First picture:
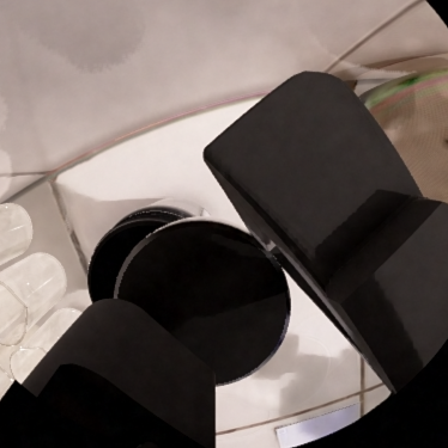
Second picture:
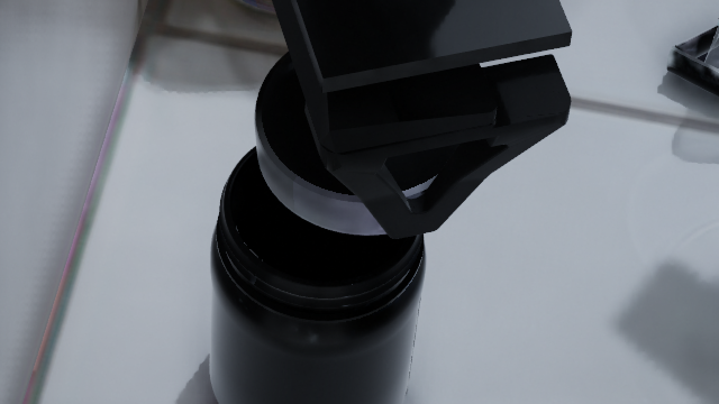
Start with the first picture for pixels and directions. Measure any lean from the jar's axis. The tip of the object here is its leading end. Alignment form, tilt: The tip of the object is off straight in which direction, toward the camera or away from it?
The tip is off straight by 3° away from the camera.
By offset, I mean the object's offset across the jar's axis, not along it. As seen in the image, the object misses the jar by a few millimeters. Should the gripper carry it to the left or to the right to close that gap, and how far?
To the left, 22 mm
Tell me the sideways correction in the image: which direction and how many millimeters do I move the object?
Left, 22 mm
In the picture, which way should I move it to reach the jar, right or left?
left
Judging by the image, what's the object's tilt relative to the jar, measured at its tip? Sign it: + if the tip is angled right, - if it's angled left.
4°
